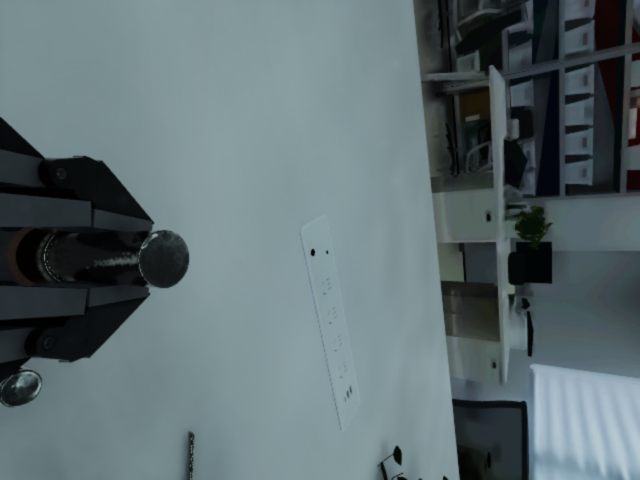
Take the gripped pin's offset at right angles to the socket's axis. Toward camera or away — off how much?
2 mm away from the camera.
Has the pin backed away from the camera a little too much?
Yes
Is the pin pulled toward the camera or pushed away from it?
pushed
